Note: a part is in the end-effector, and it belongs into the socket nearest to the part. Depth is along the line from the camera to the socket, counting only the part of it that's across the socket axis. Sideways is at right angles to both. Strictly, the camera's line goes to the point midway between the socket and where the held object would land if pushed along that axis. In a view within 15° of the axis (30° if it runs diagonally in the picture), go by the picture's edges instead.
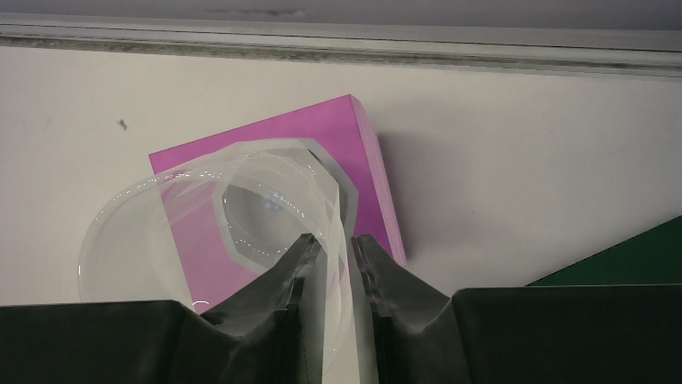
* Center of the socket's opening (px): (283, 210)
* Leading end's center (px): (274, 199)
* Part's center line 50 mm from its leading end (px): (247, 244)
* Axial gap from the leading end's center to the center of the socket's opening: 0.0298 m
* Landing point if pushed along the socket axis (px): (290, 192)

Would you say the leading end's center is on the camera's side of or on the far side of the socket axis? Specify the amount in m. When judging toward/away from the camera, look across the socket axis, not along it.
Camera's side, 0.0085 m

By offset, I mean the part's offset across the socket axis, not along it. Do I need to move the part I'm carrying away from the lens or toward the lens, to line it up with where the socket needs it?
I need to move it away from the lens.

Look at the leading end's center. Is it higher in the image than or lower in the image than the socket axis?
Higher

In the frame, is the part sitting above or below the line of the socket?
Above
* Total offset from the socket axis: 0.0115 m
